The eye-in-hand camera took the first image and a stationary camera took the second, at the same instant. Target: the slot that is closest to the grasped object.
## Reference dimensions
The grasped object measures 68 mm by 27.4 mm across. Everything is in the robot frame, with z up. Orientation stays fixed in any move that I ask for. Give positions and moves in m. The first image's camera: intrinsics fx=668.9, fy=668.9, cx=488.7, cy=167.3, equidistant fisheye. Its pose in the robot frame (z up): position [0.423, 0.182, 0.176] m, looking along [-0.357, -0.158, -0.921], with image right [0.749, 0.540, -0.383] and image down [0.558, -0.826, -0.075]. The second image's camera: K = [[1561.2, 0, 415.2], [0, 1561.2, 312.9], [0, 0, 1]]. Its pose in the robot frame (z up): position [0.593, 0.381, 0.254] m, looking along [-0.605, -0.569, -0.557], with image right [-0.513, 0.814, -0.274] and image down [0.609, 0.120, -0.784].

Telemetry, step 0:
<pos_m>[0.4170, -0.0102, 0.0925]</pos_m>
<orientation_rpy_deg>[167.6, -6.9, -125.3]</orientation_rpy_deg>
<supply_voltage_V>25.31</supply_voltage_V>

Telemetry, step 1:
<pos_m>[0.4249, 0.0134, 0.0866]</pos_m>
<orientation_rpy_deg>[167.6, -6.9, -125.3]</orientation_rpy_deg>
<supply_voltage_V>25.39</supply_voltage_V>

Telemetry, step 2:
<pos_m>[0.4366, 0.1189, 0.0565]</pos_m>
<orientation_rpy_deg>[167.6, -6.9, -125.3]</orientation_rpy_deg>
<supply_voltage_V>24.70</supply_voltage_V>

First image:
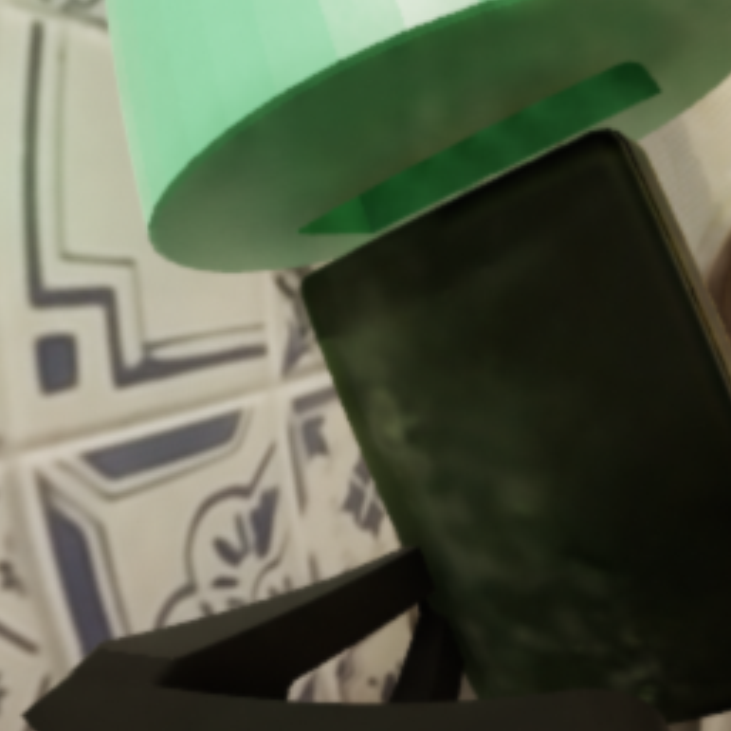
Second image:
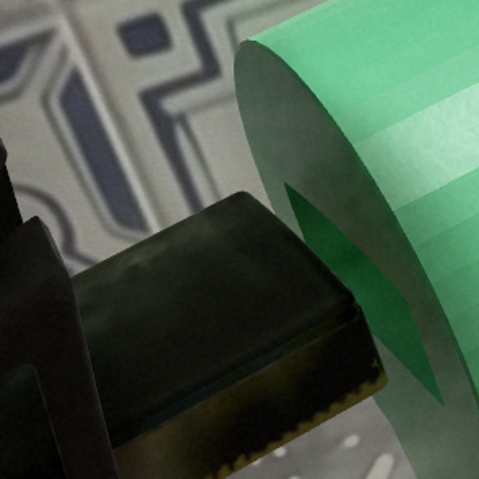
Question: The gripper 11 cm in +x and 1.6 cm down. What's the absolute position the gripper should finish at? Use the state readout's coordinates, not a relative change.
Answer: [0.5466, 0.1189, 0.0405]
